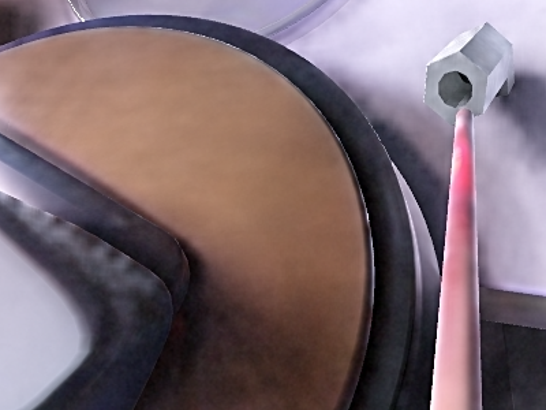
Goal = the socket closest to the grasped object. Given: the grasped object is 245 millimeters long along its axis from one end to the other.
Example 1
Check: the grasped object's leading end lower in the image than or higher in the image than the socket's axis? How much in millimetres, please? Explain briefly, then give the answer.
Leading end at [464, 116], socket at [455, 89]
Gap along the axis ≈ 2.2 mm
Pushed straight in, it lands at [466, 114]
Its miss has a component of 24.0 px toward the bottom of the picture
Scale that way ≈ 2.85 px/mm
Offset = 24.0 / 2.85 = 8.4 mm
Final answer: lower, 8.4 mm
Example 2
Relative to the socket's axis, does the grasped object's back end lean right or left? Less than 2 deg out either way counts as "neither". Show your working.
Leading end at [464, 116]
50 mm back along its center line: [463, 171]
If it were straight, that would be at [427, 167]
The difference has a component of 34.6 px right
At about 3.2 px/mm, that's 34.6 / 3.2 = 10.8 mm
Its back end leans asin(10.8 / 50) = 12° that way, so its leading end points left
Final answer: right
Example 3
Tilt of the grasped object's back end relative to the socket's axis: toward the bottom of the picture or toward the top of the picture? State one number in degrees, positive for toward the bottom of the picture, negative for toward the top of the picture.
1
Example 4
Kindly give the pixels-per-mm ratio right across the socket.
2.7
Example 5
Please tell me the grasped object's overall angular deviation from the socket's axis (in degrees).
12 deg
